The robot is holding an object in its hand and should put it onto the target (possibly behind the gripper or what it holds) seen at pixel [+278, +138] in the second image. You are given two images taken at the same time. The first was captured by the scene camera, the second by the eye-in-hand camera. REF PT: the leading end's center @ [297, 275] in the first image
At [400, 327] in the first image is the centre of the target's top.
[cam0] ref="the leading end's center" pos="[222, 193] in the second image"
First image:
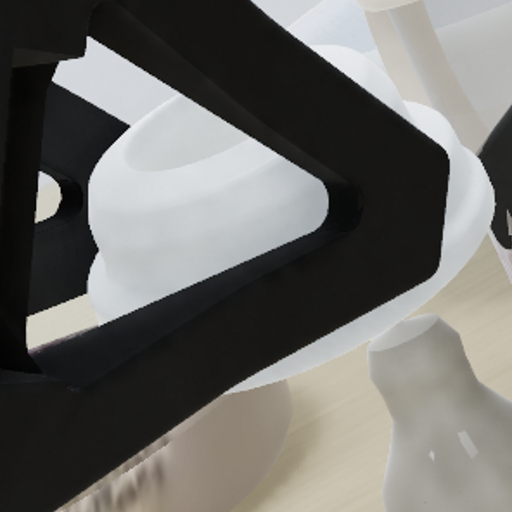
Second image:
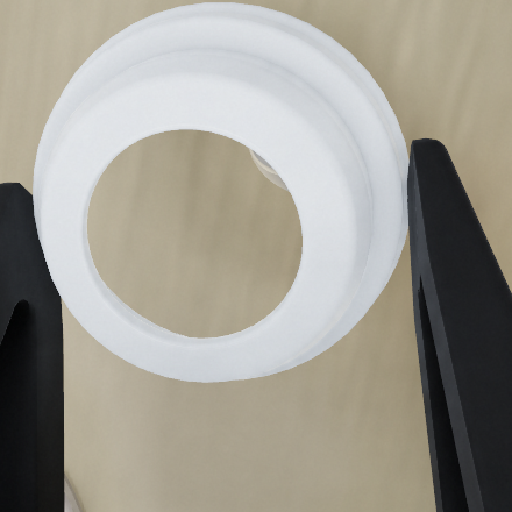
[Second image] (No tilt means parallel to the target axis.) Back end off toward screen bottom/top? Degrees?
Toward screen bottom, 8°
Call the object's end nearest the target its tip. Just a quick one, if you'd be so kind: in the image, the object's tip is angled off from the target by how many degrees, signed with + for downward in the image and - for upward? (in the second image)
-8°
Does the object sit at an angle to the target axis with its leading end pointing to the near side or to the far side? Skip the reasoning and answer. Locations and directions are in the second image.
far side
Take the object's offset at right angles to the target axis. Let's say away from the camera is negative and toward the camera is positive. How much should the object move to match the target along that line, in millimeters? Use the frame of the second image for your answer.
+7 mm
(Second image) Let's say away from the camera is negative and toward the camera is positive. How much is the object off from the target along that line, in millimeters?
-7 mm
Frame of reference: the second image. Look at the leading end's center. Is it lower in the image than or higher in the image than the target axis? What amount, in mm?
lower, 5 mm
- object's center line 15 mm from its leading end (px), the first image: [248, 174]
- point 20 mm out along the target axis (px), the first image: [331, 184]
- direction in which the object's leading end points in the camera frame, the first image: [0.45, 0.79, 0.41]
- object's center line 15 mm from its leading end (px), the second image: [203, 221]
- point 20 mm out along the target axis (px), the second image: [235, 149]
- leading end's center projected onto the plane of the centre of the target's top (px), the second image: [246, 183]
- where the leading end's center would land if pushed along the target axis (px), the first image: [336, 355]
